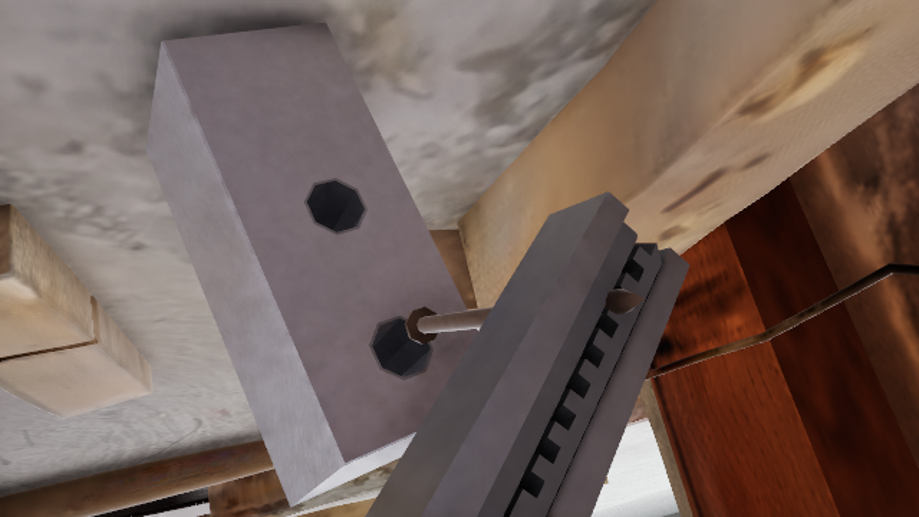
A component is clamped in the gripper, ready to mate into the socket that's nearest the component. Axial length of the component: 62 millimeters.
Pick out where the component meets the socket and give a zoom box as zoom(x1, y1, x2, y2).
zoom(270, 200, 510, 440)
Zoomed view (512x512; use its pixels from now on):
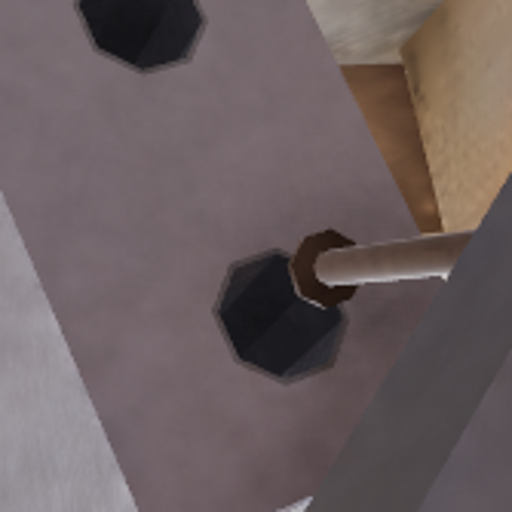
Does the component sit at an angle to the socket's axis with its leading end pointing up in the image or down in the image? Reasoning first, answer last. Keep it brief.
Leading end at (324, 268)
20 mm back along its center line: (432, 255)
If it were straight, that would be at (420, 171)
The difference has a component of 75.9 px down in the image
At about 12.39 px/mm, that's 75.9 / 12.39 = 6.1 mm
Its back end leans asin(6.1 / 20) = 18° that way, so its leading end points up in the image
Answer: up
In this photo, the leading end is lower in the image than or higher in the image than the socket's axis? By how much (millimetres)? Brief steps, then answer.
Leading end at (324, 268), socket at (281, 315)
Gap along the axis ≈ 12.1 mm
Pushed straight in, it lands at (275, 317)
Its miss has a component of 2.9 px down in the image
Scale that way ≈ 10.53 px/mm
Offset = 2.9 / 10.53 = 0.3 mm
Answer: lower, 0.3 mm
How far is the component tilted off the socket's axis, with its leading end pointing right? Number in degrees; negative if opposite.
-4
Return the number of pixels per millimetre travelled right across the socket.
10.7
